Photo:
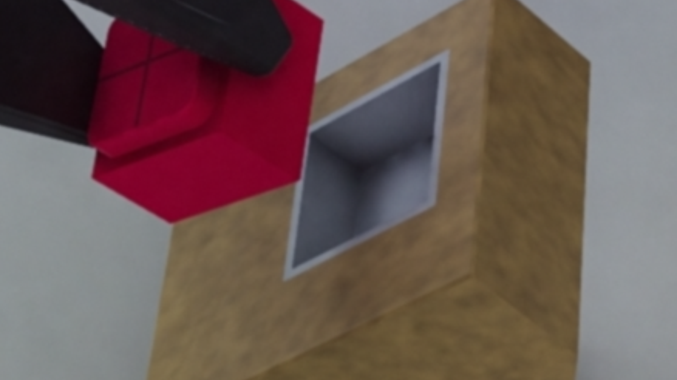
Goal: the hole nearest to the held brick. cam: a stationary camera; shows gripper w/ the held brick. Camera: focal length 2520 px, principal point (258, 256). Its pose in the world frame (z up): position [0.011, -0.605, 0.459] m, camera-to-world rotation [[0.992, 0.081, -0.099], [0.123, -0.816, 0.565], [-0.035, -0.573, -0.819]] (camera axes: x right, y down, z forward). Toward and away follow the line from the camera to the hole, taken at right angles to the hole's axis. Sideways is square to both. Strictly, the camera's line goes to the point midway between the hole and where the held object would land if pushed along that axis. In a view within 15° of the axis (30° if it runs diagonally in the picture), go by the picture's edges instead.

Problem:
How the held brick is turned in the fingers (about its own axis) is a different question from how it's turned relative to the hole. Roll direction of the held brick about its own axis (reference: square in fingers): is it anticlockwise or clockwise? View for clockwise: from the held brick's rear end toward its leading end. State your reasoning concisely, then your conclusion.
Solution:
Across its leading end, its midline runs from (234, 203) to (259, 45)
Square in the fingers, that would run from (245, 198) to (248, 50)
So it's rolled about 10° clockwise
=> Clockwise
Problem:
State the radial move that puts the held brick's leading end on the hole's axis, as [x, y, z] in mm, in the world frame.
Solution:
[2.4, 6.6, 2.0]
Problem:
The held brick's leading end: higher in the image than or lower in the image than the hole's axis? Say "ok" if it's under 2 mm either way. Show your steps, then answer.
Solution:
Leading end at (247, 123), hole at (366, 165)
Gap along the axis ≈ 26.2 mm
Pushed straight in, it lands at (349, 200)
Its miss has a component of 38.3 px toward the bottom of the picture
Scale that way ≈ 5.57 px/mm
Offset = 38.3 / 5.57 = 6.9 mm
=> Lower
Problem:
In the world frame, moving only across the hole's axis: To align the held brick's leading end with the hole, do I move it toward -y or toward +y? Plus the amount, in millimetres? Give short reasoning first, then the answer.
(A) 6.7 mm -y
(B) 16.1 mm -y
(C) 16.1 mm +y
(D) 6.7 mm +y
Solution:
Move toward the bottom of the picture ≈ -6.9 mm, along [-0.54, -0.70, -0.47]
Move further from the camera ≈ 2.6 mm, along [-0.49, 0.72, -0.49]
y: -6.9 × -0.7 + 2.6 × 0.72 = 6.7 mm
=> D
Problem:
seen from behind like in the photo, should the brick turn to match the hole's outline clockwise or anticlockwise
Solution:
anticlockwise
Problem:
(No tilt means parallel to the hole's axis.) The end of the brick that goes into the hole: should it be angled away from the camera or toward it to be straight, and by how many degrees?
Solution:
Toward the camera, 6°
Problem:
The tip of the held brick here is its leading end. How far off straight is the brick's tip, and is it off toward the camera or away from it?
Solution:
6°, away from the camera
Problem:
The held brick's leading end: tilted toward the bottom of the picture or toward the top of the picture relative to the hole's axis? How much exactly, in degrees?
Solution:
4 degrees up
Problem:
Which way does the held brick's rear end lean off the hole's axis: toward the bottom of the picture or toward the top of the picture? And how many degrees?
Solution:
4 degrees down
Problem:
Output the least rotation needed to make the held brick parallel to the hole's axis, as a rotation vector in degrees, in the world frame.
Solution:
[-5, -1, -5]
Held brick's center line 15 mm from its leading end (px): (186, 85)
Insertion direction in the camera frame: [0.70, 0.50, 0.51]
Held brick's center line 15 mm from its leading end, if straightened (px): (185, 76)
